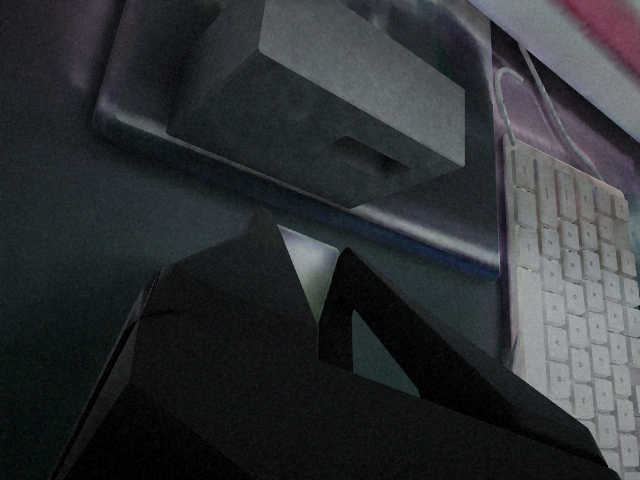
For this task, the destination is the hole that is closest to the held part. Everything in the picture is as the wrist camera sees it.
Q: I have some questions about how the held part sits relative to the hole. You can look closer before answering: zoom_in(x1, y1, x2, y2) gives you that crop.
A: zoom_in(120, 60, 440, 380)
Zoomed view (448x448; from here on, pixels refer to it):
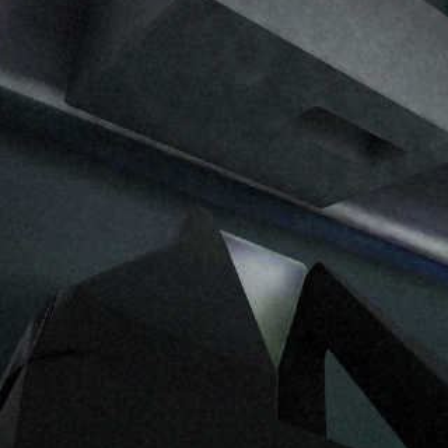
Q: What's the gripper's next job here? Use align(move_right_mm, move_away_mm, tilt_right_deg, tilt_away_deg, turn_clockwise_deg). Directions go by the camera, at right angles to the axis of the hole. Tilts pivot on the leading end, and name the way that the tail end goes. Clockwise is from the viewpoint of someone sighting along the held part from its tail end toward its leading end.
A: align(18.3, 10.2, 12, 2, 21)
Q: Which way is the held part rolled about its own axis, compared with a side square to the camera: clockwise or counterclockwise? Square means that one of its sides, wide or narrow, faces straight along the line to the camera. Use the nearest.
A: clockwise
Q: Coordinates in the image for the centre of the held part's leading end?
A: [248, 248]
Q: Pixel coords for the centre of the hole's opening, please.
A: [345, 139]
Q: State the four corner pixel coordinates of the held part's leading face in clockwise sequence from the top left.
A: [196, 218], [311, 264], [296, 275], [187, 231]
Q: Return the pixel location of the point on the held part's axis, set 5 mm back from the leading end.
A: [240, 270]
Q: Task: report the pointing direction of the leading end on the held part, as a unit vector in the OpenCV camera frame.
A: [0.29, -0.89, 0.35]
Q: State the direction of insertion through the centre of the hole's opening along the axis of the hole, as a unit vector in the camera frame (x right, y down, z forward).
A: [0.09, -0.94, 0.33]
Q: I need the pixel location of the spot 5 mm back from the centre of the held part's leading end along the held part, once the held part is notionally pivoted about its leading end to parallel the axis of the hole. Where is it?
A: [245, 271]
